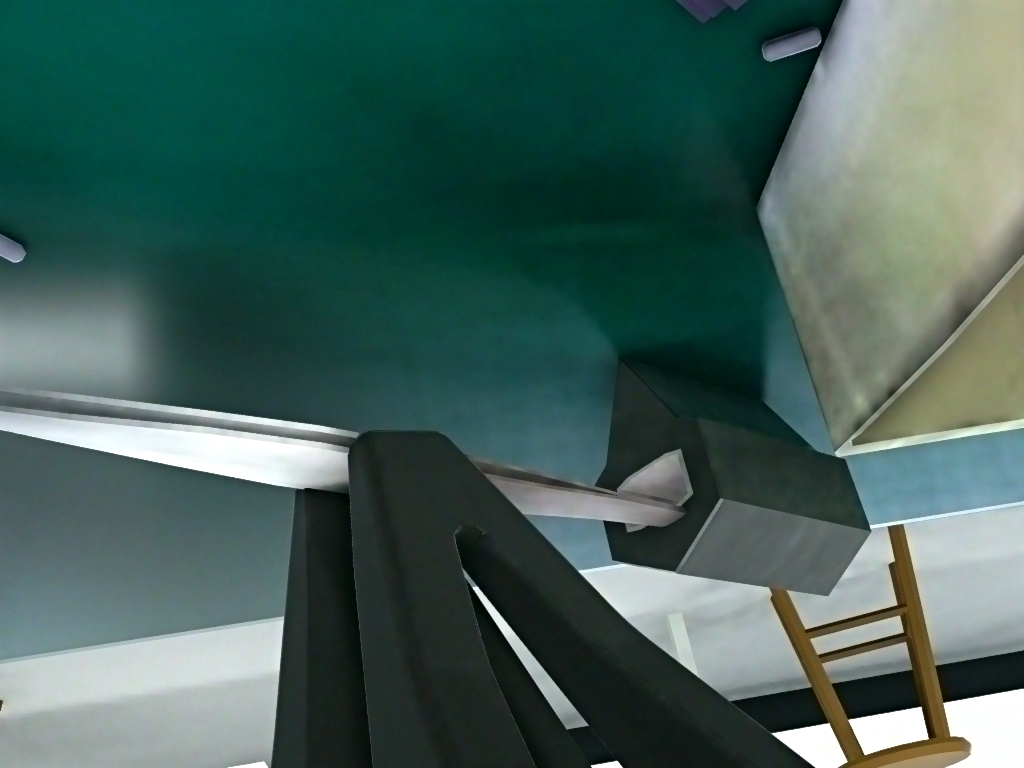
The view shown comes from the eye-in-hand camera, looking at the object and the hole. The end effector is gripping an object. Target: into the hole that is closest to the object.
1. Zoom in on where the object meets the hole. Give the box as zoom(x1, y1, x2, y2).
zoom(510, 390, 790, 670)
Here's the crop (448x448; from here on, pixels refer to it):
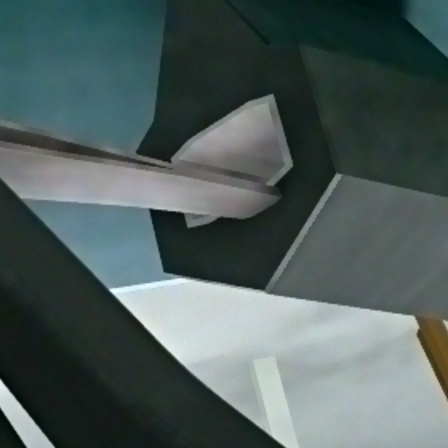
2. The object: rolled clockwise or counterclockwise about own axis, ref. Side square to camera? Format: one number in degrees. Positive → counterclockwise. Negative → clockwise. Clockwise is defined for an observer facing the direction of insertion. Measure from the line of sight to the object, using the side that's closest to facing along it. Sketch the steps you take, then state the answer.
Across its leading end, its midline runs from (258, 196) to (262, 210)
Square to the camera, that would run from (261, 195) to (259, 211)
So it's rolled about 33° counterclockwise
Answer: +33
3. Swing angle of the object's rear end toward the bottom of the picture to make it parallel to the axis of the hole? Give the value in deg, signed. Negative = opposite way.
-1
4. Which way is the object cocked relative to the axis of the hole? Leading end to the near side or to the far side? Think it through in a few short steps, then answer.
If it were straight, the object would be seen about 43° from end-on
It's seen about 36° from end-on
Its rear end leans 43 - 36 = 7° to the near side, so its leading end points to the far side
Answer: Far side
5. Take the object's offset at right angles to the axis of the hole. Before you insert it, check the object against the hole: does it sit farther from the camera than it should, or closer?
Closer
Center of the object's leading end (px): (260, 203)
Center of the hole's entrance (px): (229, 161)
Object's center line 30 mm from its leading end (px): (64, 171)
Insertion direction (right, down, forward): [0.77, 0.21, 0.61]
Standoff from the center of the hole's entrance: 0.3 mm
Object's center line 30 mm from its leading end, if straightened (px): (38, 159)
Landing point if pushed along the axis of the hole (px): (262, 203)
